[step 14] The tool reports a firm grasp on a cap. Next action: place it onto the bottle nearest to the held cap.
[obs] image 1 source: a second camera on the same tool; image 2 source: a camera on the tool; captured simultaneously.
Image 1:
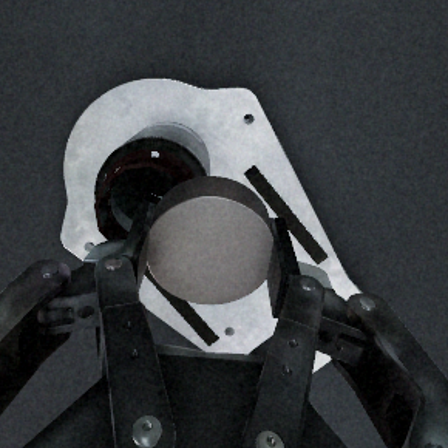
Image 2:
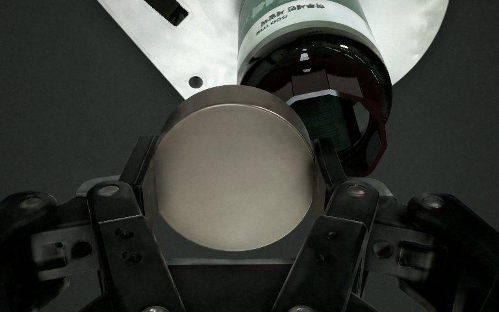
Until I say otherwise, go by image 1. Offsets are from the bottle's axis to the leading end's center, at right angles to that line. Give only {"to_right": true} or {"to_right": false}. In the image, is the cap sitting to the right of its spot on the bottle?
{"to_right": true}
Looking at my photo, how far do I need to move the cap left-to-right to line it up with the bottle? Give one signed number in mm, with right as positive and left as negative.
-32 mm
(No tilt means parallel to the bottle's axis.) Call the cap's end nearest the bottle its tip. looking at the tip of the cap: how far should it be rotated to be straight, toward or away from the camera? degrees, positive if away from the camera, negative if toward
+13°
